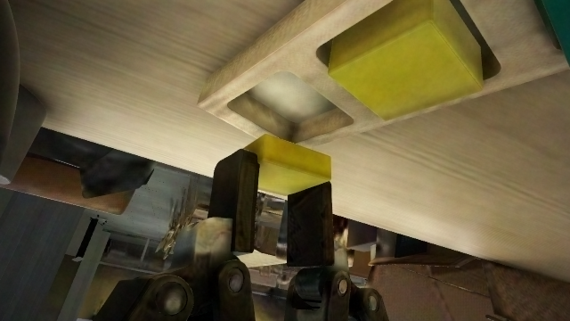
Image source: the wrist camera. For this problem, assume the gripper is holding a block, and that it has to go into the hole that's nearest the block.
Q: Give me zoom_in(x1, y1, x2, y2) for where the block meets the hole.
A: zoom_in(200, 10, 430, 240)
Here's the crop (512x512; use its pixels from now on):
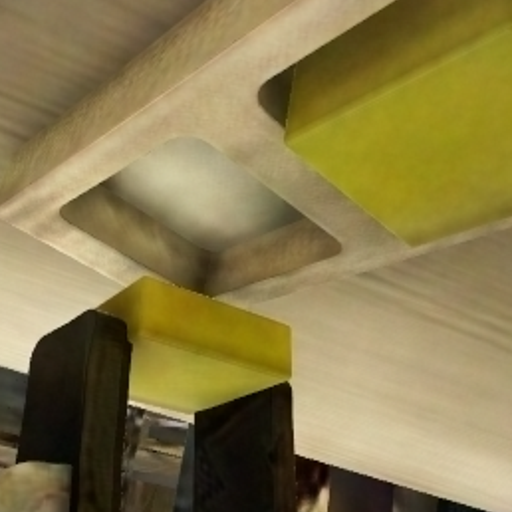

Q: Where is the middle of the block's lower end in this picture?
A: (172,327)

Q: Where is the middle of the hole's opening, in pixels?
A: (197,231)

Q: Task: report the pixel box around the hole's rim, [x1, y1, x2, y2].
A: [50, 128, 352, 300]

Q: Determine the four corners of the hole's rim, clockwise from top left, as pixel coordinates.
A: (50,212), (188,128), (352,251), (203,300)

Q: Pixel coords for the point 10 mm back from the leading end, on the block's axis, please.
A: (169,377)

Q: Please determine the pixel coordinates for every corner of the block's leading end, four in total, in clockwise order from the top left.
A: (57,330), (144,271), (294,324), (193,368)

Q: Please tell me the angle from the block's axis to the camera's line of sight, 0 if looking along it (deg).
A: 67 deg

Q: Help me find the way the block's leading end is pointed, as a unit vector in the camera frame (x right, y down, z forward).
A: [0.04, -0.92, 0.38]

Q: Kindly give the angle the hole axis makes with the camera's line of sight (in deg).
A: 59 deg

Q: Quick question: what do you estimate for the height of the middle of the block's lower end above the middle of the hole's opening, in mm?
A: 15 mm

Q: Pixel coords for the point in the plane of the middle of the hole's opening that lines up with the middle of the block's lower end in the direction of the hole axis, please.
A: (186,261)

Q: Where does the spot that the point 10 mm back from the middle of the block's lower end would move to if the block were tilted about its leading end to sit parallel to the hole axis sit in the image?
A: (162,375)

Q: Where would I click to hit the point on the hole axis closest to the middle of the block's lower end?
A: (183,301)

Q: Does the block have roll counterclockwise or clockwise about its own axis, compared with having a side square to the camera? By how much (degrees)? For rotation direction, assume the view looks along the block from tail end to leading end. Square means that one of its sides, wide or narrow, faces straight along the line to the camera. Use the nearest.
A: clockwise, 33 deg

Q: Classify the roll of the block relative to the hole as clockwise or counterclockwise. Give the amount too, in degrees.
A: counterclockwise, 6 deg

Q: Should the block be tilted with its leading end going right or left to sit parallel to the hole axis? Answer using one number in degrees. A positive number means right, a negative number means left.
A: 8

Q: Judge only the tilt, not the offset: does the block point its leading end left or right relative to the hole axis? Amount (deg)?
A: left, 8 deg

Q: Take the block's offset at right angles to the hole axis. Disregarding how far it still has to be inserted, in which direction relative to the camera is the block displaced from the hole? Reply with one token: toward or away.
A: away

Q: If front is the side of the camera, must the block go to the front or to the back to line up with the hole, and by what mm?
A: To the front, 12 mm.

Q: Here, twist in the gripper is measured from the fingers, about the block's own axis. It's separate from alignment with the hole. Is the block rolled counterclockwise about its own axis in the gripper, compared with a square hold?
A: yes
